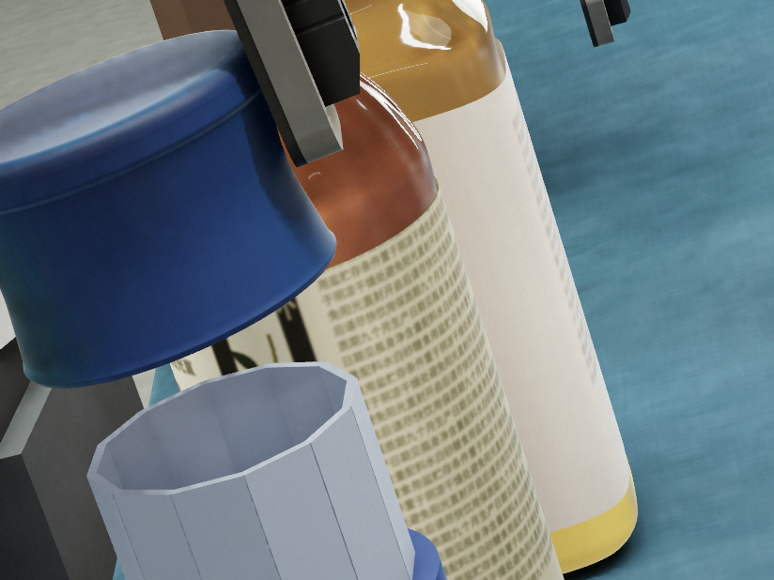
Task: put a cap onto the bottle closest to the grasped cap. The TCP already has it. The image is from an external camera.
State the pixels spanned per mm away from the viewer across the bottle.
2.6

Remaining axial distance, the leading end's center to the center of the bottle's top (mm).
17 mm

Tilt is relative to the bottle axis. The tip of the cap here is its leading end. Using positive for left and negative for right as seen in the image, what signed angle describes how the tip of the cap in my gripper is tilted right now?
-4°

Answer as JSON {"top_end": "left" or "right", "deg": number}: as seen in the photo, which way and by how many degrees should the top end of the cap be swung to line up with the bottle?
{"top_end": "right", "deg": 4}

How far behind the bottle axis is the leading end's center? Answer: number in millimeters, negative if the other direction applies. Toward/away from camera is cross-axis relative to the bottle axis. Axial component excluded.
+3

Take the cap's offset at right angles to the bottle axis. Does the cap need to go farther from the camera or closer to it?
Closer to the camera, by 3 mm.

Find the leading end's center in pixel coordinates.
[182, 307]

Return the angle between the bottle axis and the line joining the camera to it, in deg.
69°

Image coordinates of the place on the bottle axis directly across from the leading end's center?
[183, 316]

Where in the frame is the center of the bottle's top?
[222, 426]

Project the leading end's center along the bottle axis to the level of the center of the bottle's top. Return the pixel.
[221, 417]

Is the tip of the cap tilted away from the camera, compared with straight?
No

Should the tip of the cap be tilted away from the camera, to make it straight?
Yes
